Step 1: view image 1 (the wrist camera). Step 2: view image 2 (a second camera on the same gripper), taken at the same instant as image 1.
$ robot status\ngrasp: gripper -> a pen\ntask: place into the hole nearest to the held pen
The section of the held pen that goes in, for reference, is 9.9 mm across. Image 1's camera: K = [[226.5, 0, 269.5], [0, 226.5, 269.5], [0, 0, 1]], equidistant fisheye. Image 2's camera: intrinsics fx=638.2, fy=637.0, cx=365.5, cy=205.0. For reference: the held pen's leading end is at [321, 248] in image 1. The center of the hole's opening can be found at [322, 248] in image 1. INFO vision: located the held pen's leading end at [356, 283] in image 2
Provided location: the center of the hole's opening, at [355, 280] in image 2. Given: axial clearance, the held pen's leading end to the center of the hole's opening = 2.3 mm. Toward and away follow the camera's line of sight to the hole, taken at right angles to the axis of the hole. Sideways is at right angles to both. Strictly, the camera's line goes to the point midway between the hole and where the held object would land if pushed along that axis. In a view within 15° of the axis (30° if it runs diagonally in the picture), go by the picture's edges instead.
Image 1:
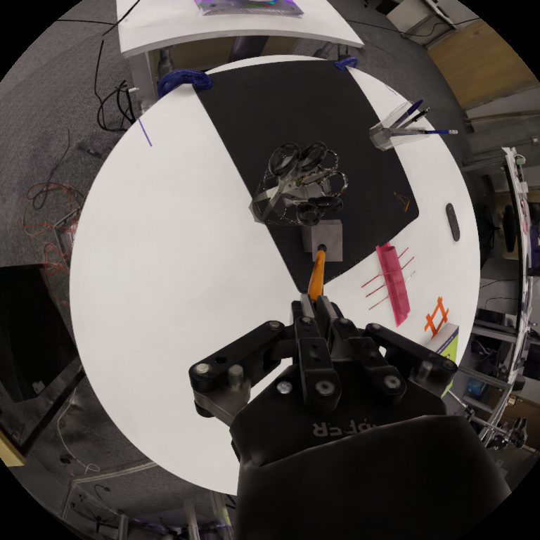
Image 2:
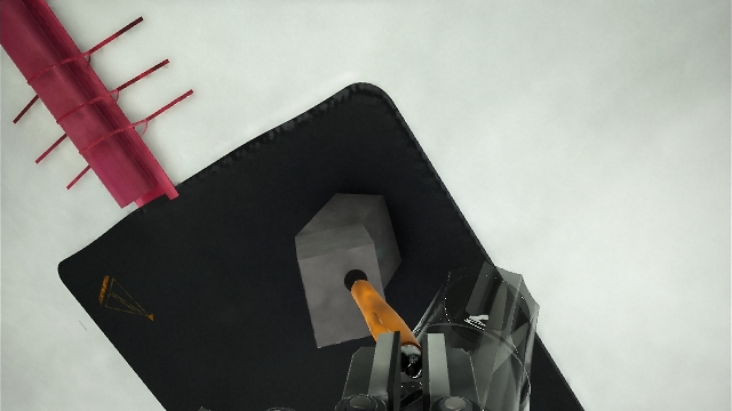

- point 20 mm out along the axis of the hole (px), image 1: [321, 252]
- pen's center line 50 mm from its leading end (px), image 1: [319, 265]
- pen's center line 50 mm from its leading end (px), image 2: [371, 305]
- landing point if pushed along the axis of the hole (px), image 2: [356, 281]
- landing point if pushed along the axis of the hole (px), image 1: [322, 248]
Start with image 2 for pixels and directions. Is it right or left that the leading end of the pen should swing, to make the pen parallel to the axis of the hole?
right
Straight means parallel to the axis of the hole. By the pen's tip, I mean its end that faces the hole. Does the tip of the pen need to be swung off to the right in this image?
Yes.
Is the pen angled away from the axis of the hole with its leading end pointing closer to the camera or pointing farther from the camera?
farther
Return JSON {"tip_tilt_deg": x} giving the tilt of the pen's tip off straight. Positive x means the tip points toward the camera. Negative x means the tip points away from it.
{"tip_tilt_deg": -6}
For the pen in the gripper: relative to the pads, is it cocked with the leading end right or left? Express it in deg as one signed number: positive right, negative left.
-13
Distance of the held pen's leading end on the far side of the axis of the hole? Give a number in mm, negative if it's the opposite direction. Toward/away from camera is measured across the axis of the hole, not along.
0.5
